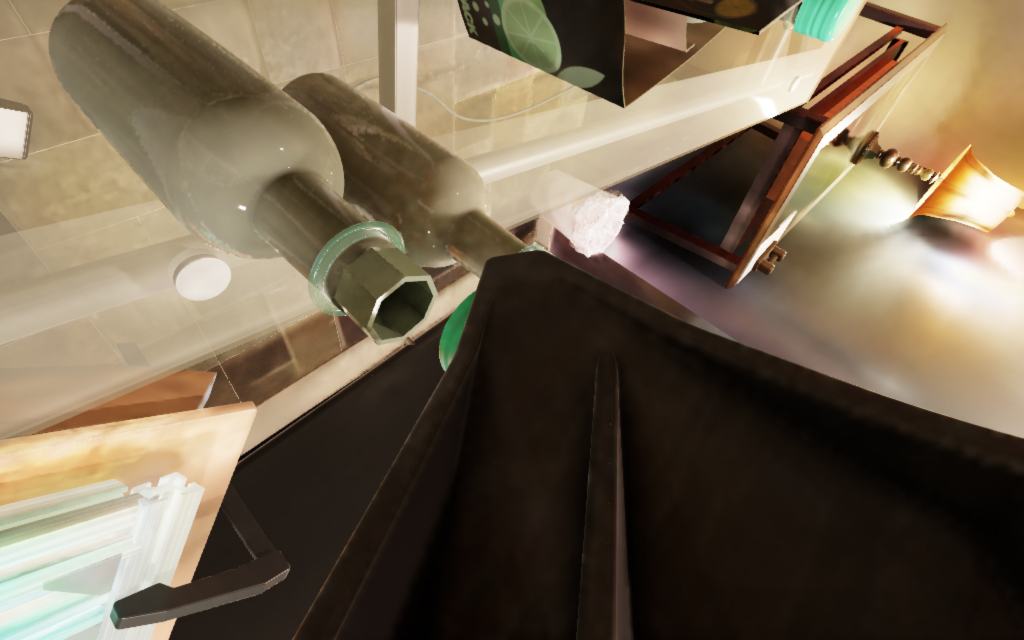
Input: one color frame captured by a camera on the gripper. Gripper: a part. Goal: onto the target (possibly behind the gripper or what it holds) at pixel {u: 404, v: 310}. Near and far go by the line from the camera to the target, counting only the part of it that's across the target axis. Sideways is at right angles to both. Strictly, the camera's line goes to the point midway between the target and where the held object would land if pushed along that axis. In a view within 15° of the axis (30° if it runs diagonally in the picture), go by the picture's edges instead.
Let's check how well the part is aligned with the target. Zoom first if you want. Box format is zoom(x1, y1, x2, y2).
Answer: zoom(330, 150, 590, 410)
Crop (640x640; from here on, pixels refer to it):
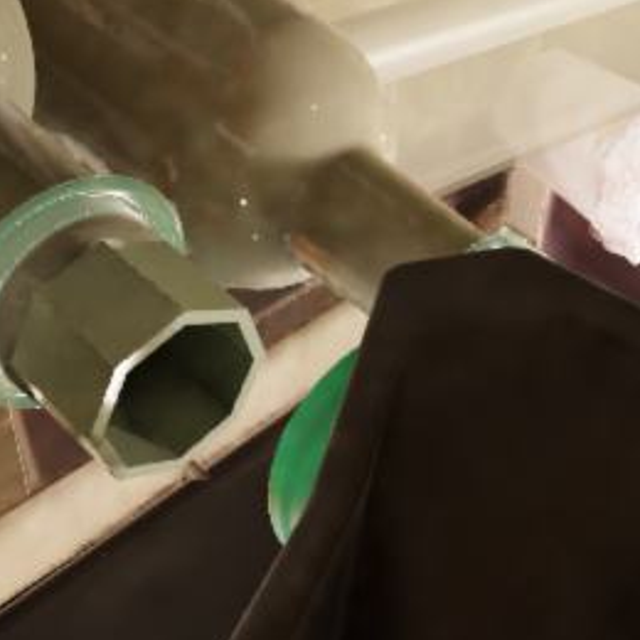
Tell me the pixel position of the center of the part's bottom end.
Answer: (396, 450)
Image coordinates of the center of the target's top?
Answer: (182, 394)
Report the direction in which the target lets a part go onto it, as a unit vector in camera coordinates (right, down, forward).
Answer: [-0.71, -0.57, 0.41]
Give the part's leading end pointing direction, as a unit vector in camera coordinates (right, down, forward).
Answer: [-0.58, -0.48, 0.66]
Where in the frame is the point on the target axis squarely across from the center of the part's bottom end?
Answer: (330, 528)
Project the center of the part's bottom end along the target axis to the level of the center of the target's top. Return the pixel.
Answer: (245, 322)
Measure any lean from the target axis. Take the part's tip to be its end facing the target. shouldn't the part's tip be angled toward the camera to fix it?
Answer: yes
